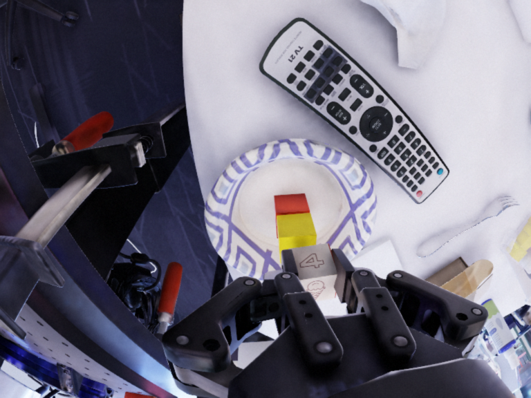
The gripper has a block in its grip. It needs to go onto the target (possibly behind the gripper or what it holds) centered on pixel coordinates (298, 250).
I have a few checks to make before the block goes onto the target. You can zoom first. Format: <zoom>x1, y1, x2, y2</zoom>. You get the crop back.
<zoom>250, 210, 370, 330</zoom>
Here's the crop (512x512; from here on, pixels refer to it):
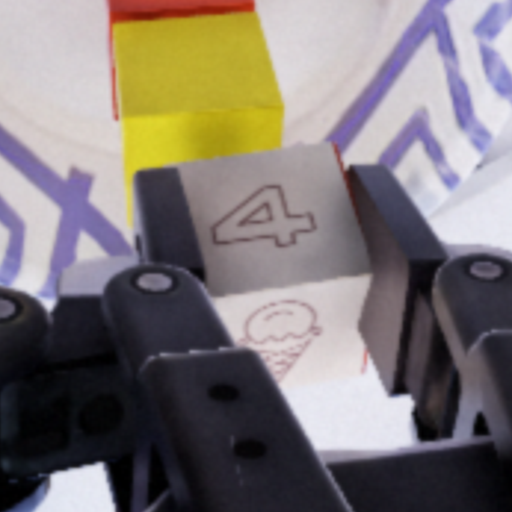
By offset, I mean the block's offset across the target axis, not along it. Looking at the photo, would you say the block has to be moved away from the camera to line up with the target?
Yes
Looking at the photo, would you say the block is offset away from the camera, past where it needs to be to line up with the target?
No
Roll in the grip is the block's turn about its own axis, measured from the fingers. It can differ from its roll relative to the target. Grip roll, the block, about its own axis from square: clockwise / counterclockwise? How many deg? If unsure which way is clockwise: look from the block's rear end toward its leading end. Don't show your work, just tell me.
Counterclockwise, 8°
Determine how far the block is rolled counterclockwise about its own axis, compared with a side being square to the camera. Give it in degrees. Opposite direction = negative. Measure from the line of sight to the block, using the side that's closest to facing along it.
-8
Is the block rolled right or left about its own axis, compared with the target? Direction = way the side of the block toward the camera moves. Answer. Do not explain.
Left
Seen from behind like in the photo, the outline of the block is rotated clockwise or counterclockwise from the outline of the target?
counterclockwise
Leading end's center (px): [248, 209]
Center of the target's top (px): [204, 171]
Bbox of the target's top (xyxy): [121, 104, 285, 231]
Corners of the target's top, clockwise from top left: [121, 120], [285, 104], [279, 216], [129, 231]
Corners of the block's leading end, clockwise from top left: [157, 163], [335, 139], [329, 248], [168, 271]
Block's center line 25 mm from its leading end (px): [273, 323]
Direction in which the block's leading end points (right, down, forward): [-0.04, -0.55, 0.84]
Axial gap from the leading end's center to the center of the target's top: 14.9 mm
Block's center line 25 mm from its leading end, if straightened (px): [271, 322]
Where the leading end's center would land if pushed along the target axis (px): [236, 150]
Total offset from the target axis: 7.5 mm
